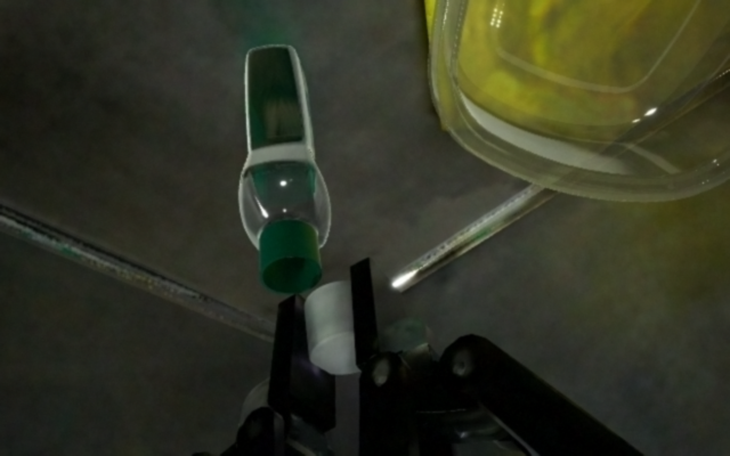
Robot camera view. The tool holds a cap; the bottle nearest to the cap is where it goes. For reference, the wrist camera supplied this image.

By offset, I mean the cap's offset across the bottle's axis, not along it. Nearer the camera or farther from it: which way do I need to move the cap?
Nearer the camera.
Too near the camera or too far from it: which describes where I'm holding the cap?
Too far from it.
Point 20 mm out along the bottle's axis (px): (295, 327)
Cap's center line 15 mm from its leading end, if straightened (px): (346, 344)
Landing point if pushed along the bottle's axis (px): (335, 275)
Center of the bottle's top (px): (291, 275)
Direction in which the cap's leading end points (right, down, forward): [-0.17, -0.69, 0.71]
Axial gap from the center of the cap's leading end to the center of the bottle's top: 12 mm
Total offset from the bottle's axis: 15 mm
